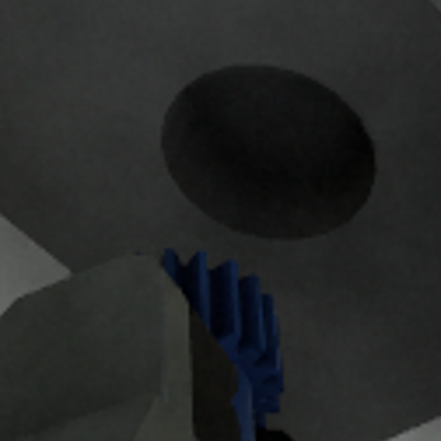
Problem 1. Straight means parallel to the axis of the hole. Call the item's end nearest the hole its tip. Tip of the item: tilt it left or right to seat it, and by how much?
Right by 15.1°
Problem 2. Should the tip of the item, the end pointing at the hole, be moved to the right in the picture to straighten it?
Yes
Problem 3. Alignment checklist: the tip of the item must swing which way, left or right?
right
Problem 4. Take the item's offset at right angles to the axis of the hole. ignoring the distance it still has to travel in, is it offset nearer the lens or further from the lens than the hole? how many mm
further from the lens, 10.5 mm
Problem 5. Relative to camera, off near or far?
Far
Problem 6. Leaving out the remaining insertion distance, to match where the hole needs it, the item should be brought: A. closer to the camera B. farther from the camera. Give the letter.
A
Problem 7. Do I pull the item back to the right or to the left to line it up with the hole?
right
